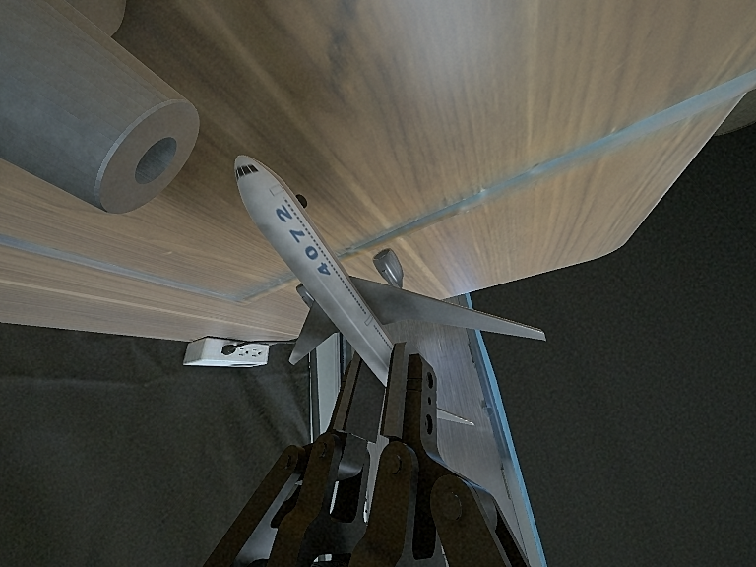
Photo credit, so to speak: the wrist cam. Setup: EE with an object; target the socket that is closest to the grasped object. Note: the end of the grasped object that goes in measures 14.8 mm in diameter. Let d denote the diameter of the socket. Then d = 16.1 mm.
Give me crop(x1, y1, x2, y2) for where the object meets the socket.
crop(50, 0, 450, 400)
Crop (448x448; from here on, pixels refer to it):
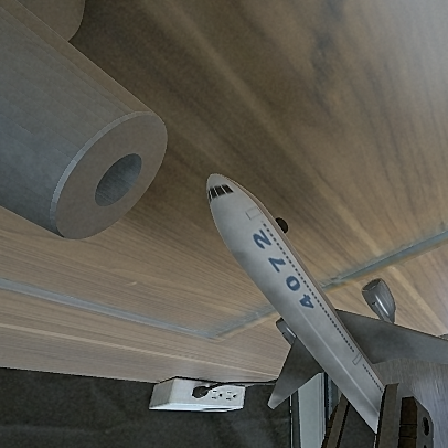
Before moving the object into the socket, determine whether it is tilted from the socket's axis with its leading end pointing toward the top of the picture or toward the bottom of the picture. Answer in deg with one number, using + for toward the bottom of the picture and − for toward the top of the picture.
-21
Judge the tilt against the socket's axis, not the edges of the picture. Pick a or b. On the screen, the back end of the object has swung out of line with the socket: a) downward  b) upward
a
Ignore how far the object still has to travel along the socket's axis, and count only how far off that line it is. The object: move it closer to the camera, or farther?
Farther
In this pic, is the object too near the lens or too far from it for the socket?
Too near
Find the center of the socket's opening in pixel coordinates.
(119, 180)
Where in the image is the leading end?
(211, 174)
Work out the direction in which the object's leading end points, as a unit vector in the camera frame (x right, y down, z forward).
[-0.48, -0.79, -0.39]
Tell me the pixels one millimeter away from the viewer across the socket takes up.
1.9
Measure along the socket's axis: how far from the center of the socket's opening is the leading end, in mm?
14.0 mm
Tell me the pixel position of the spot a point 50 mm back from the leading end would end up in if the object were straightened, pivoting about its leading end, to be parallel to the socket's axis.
(345, 279)
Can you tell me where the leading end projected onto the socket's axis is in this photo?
(179, 219)
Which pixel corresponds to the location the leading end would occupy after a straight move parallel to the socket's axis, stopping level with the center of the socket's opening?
(154, 129)
